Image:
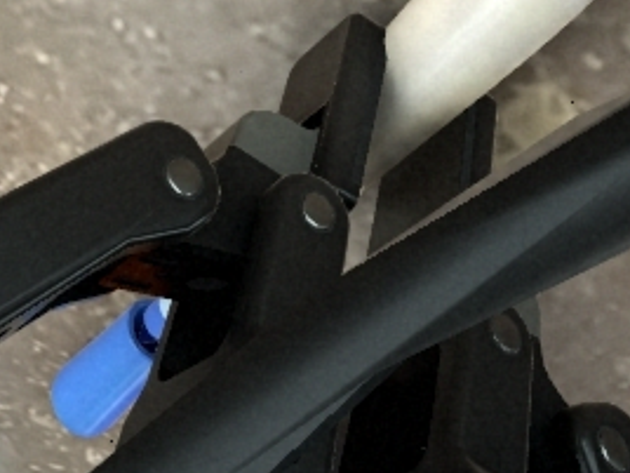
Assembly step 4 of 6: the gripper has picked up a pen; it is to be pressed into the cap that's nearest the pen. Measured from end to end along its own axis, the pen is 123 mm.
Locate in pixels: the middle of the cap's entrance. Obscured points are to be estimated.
(155, 329)

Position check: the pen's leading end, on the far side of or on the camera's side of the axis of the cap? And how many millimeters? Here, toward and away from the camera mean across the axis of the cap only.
Camera's side, 7.6 mm

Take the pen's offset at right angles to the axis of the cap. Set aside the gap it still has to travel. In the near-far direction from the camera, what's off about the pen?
It's too near the camera.

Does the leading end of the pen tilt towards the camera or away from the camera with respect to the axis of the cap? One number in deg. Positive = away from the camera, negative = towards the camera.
-3.6

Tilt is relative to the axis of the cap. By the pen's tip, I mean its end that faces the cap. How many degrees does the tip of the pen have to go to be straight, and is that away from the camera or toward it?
3.6°, away from the camera

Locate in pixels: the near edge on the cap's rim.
(140, 344)

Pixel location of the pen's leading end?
(141, 339)

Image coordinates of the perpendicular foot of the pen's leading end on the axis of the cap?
(163, 322)

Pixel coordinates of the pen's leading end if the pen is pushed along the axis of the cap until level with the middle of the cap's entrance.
(133, 347)

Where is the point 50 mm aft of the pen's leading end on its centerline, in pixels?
(279, 207)

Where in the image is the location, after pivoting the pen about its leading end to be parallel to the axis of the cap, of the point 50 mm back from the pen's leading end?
(271, 214)

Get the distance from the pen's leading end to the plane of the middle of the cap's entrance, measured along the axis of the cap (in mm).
3.5 mm

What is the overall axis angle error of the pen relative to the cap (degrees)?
3.6 deg
